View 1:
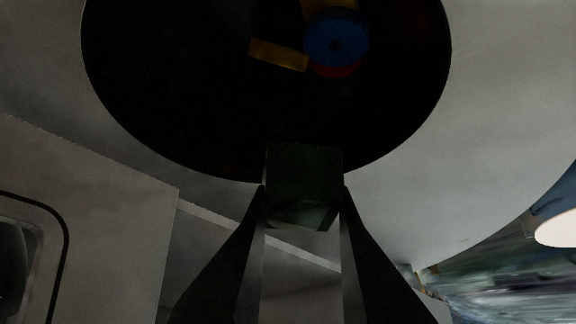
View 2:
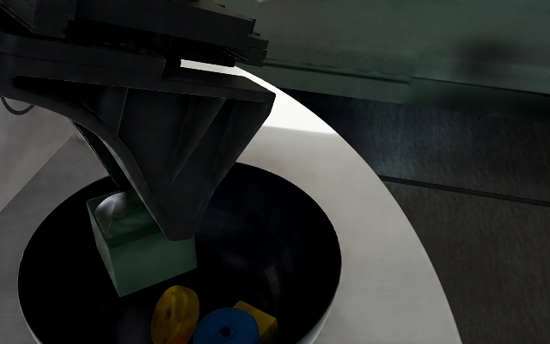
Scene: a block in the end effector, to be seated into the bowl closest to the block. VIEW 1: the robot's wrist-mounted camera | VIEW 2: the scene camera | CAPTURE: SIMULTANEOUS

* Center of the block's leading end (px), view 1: (299, 163)
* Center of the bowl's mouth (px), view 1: (269, 97)
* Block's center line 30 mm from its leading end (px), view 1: (299, 215)
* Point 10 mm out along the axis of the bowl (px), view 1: (268, 112)
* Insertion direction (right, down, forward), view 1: [0.00, -0.83, 0.56]
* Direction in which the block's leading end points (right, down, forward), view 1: [0.01, -0.84, 0.54]
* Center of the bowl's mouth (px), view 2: (184, 246)
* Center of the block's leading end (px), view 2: (146, 257)
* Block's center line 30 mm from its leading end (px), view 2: (138, 210)
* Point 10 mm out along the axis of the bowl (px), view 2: (183, 233)
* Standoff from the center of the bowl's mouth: 20.6 mm
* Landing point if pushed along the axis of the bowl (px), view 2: (150, 287)
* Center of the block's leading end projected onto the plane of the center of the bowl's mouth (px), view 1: (298, 133)
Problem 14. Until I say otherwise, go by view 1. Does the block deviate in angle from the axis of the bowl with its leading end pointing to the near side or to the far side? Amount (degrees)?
Near side, 1°
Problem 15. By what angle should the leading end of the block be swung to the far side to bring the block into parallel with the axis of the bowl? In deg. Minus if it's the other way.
1
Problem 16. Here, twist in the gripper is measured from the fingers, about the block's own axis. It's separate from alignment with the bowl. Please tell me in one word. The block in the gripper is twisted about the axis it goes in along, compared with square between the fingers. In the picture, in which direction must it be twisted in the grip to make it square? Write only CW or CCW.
CCW
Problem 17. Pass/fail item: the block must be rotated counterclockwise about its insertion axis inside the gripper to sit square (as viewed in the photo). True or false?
True
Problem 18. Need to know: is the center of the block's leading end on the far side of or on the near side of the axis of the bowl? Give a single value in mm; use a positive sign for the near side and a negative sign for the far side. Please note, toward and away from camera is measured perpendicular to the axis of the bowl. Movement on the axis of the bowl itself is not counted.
-28.6
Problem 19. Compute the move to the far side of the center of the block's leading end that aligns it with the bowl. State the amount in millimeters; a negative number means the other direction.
-28.6
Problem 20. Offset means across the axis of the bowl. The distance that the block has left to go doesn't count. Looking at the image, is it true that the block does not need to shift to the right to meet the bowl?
Yes
